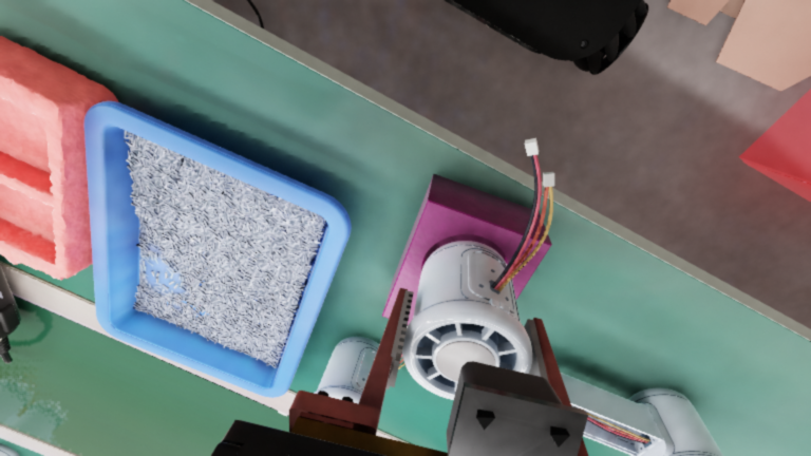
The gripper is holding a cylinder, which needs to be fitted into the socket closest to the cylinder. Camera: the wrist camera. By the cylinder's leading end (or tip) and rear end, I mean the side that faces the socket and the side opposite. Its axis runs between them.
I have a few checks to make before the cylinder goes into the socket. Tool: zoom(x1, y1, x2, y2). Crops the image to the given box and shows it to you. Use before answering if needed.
zoom(390, 160, 600, 370)
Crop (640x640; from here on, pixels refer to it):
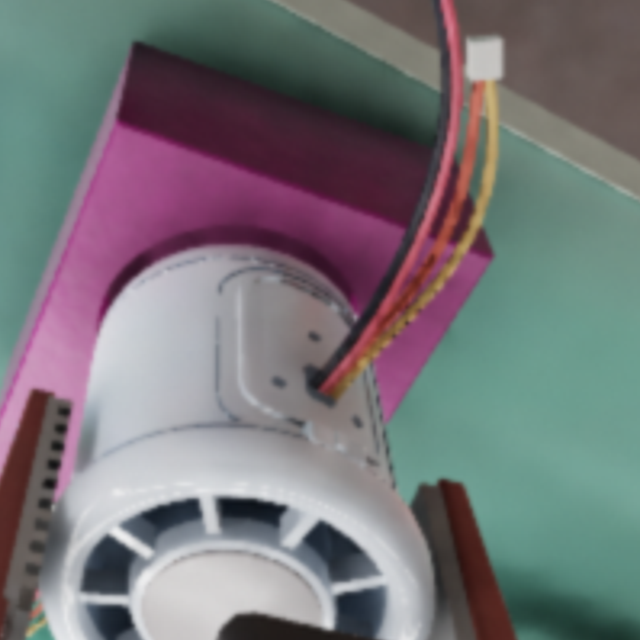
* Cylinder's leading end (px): (230, 348)
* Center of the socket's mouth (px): (228, 339)
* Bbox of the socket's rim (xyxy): [97, 225, 362, 443]
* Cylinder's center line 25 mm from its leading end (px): (230, 435)
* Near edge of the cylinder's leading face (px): (230, 240)
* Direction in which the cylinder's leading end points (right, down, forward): [0.14, -0.48, 0.87]
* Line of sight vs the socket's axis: 35°
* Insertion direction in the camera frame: [0.15, -0.48, 0.87]
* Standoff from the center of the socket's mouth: 6.9 mm
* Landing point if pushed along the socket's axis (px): (230, 328)
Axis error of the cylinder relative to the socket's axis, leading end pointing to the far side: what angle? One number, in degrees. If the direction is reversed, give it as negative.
0
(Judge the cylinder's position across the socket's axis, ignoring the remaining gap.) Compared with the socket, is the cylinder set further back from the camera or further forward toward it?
Further forward
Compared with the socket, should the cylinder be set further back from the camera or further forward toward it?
Further back
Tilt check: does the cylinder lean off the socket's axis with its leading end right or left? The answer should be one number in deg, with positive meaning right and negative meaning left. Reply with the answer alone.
0
